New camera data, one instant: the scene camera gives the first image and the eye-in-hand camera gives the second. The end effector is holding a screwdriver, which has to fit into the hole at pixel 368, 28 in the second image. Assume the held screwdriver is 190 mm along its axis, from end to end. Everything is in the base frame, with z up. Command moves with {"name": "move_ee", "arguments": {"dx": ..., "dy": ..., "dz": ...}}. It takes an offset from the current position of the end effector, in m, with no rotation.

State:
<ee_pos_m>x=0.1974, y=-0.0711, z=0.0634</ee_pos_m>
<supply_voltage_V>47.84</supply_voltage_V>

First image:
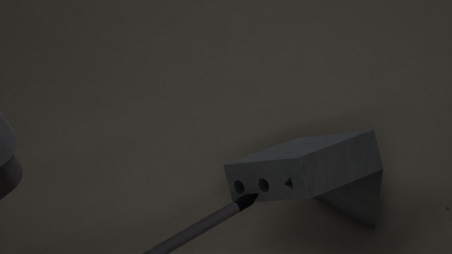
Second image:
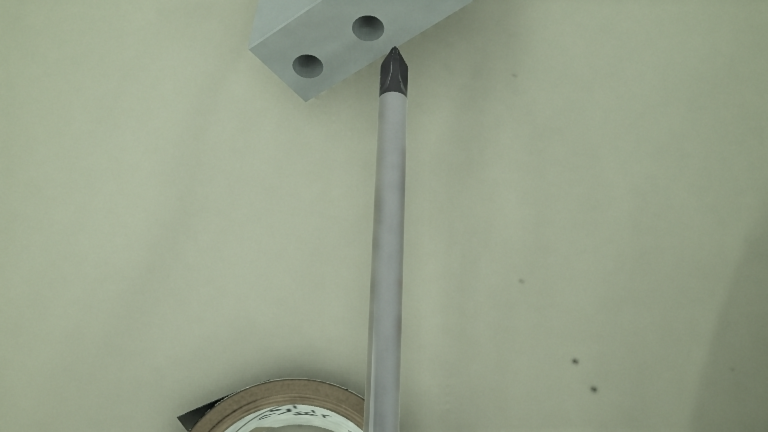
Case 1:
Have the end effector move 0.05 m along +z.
{"name": "move_ee", "arguments": {"dx": 0.0000, "dy": 0.0000, "dz": 0.0500}}
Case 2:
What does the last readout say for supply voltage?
47.84 V
